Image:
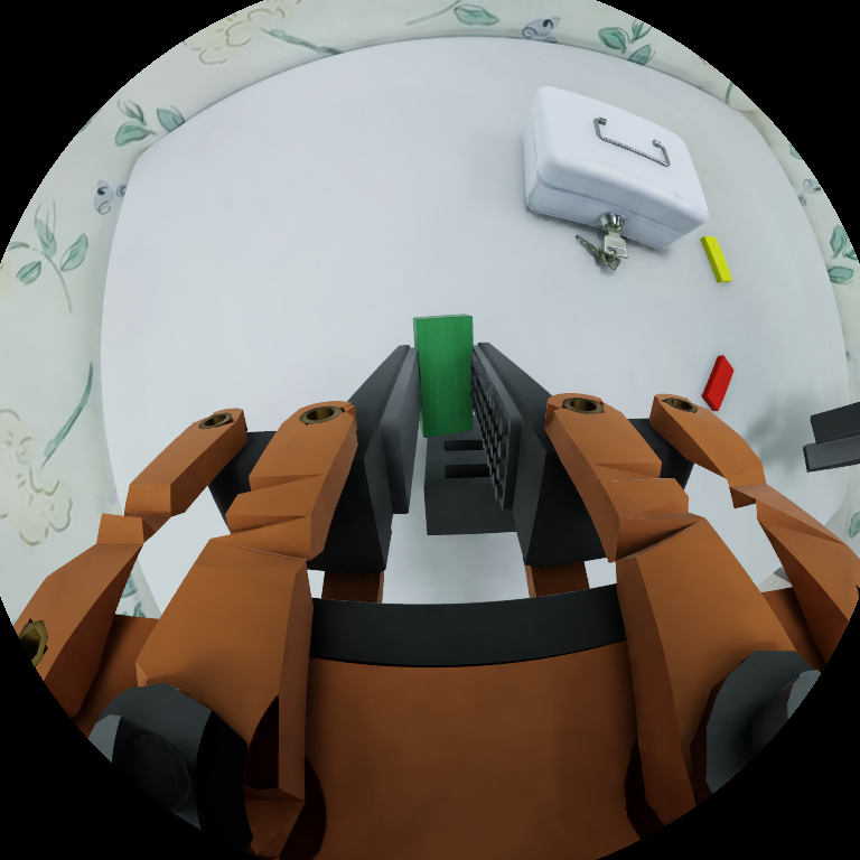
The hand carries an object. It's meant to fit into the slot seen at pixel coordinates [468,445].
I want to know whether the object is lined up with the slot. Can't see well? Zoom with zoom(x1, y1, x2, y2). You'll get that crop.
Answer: zoom(360, 270, 570, 480)
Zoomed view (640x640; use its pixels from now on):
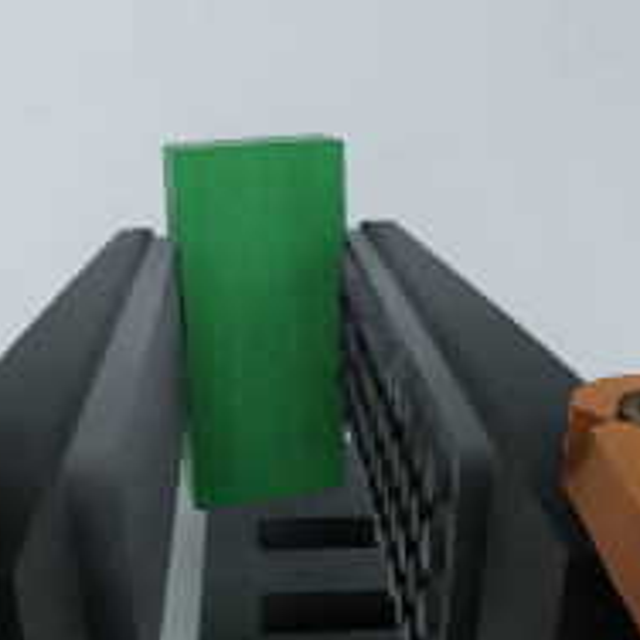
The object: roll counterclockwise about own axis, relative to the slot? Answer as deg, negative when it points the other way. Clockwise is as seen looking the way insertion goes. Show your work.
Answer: Across its leading end, its midline runs from (189, 499) to (336, 476)
Matched to the slot, that would run from (188, 489) to (340, 485)
So it's rolled about 15° counterclockwise
Final answer: 15
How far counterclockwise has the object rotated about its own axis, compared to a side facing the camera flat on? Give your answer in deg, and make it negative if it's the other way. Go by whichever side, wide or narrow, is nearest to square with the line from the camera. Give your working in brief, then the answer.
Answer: Across its leading end, its midline runs from (189, 499) to (336, 476)
Square to the camera, that would run from (188, 489) to (340, 485)
So it's rolled about 15° counterclockwise
Final answer: 15
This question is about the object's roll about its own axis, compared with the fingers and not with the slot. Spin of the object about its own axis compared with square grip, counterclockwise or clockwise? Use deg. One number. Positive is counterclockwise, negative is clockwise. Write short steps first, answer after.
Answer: Across its leading end, its midline runs from (189, 499) to (336, 476)
Square in the fingers, that would run from (188, 490) to (340, 484)
So it's rolled about 14° counterclockwise
Final answer: 14
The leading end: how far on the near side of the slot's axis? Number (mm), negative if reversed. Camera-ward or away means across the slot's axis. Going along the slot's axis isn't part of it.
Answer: 4.0
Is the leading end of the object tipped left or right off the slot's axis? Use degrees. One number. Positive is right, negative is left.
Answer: 0
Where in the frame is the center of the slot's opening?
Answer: (331, 532)
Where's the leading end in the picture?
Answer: (264, 487)
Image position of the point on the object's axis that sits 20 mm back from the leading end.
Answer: (259, 334)
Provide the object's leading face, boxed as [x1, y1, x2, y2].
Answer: [183, 463, 346, 513]
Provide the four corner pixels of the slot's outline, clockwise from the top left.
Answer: (257, 519), (400, 515), (409, 546), (258, 551)
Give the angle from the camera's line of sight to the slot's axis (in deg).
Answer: 59
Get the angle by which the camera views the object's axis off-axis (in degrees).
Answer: 62
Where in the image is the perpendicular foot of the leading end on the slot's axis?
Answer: (333, 472)
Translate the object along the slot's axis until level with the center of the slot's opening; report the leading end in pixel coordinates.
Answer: (265, 548)
